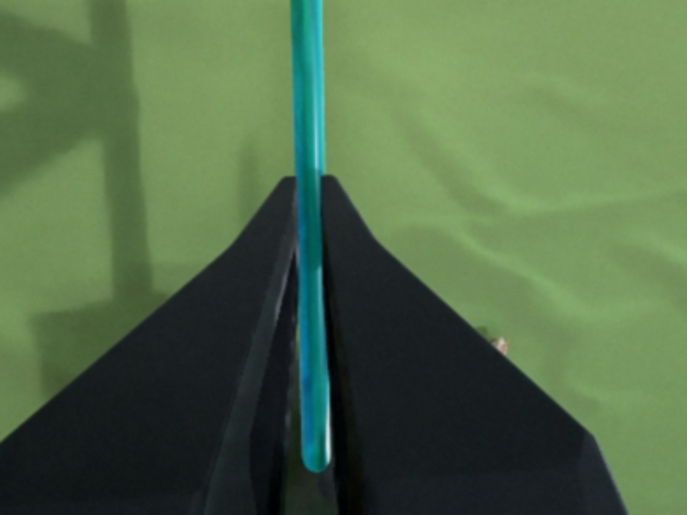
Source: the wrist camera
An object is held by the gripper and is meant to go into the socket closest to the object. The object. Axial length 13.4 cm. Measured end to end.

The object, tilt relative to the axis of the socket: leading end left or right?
left

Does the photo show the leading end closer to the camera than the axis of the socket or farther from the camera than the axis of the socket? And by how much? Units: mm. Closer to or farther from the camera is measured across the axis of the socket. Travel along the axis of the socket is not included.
farther, 4.5 mm

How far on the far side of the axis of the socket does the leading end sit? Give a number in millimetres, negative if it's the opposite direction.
4.5

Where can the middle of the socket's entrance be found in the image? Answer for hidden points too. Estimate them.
(334, 483)

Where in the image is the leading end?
(316, 460)

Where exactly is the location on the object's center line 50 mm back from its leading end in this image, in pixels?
(311, 253)

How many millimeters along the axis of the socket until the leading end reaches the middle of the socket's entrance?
2.6 mm

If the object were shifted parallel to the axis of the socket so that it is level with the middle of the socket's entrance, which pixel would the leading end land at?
(317, 471)
